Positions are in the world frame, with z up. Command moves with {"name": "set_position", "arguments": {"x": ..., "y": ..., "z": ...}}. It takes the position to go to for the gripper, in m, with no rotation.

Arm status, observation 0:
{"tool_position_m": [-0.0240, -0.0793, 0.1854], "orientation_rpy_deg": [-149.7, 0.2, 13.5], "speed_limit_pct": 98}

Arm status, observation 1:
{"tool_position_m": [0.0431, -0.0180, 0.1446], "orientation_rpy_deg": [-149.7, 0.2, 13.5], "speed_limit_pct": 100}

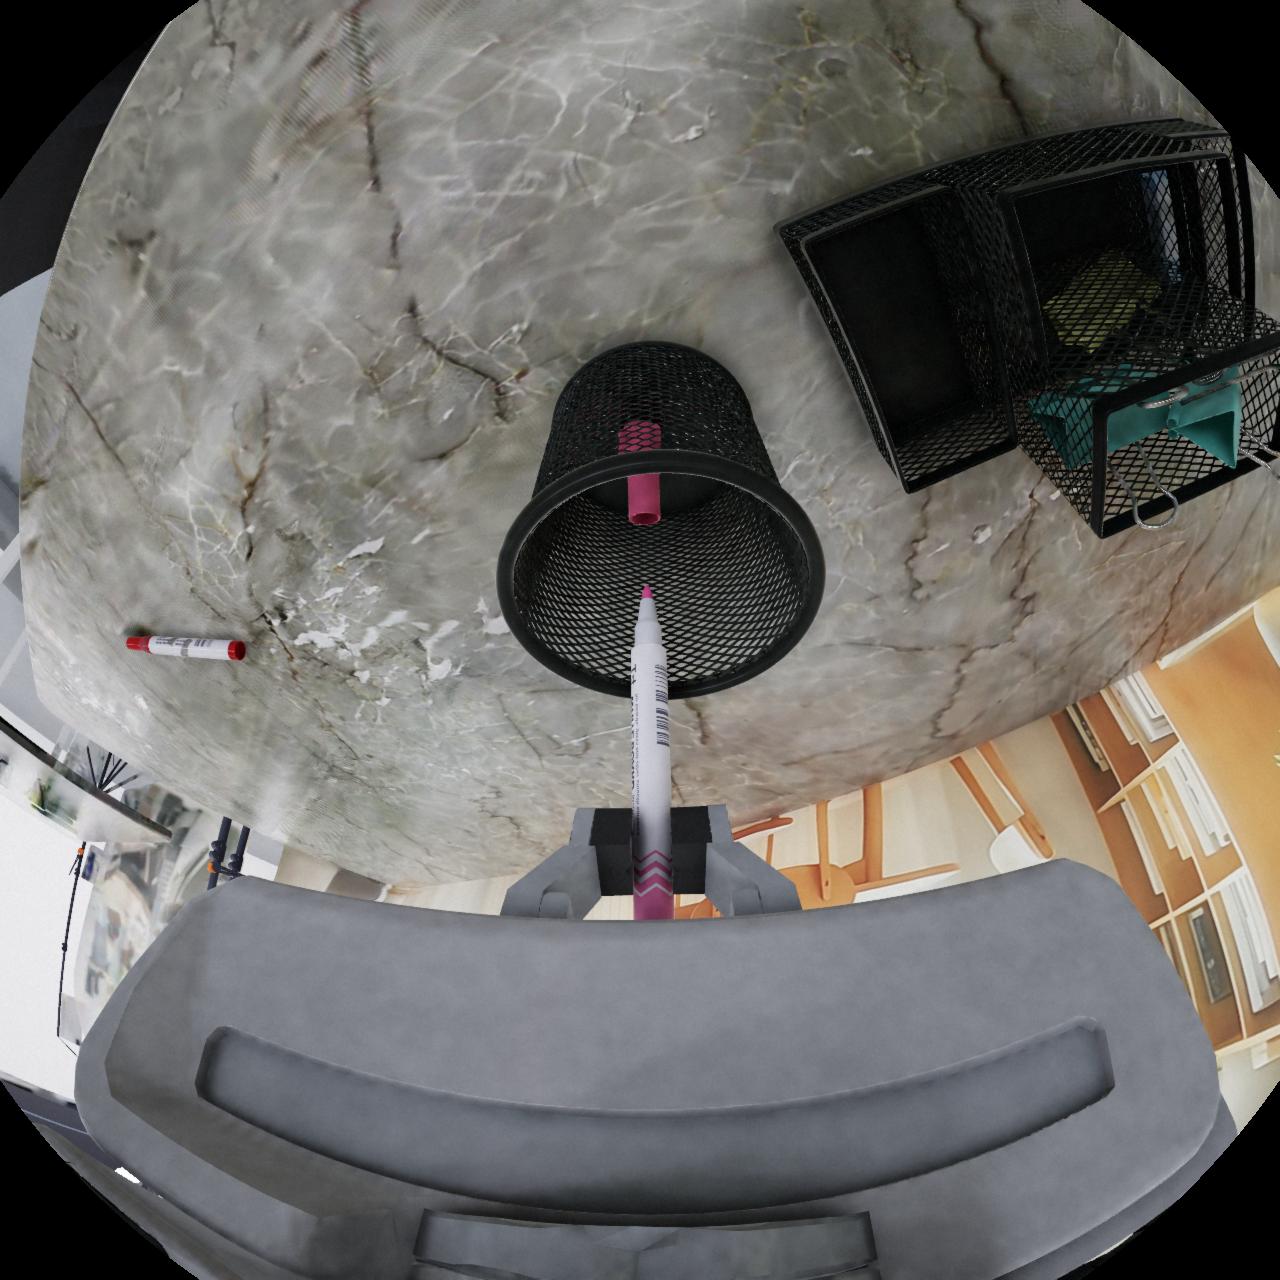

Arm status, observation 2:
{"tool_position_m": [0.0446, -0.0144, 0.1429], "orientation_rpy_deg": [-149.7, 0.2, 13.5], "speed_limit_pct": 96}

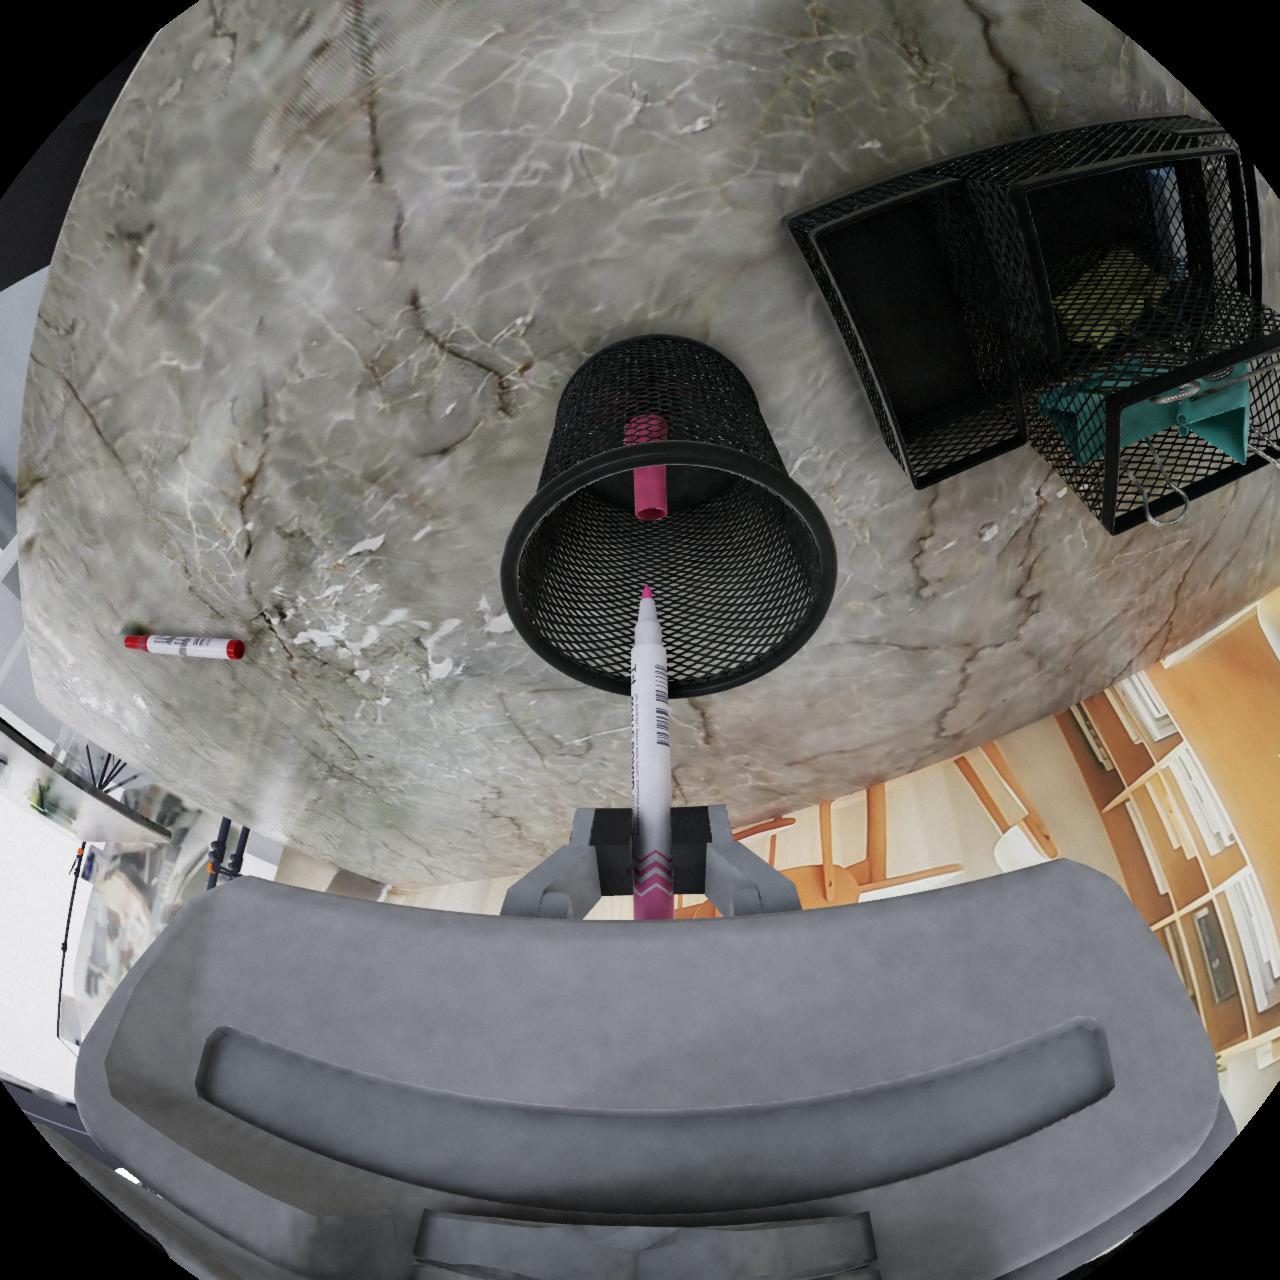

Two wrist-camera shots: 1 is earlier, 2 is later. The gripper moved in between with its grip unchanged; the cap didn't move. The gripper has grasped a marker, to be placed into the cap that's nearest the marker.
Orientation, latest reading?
[-149.7, 0.2, 13.5]

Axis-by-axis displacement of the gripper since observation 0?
[0.0686, 0.0649, -0.0425]

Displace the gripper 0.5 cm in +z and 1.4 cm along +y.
{"name": "set_position", "arguments": {"x": 0.0446, "y": -0.0004, "z": 0.1479}}
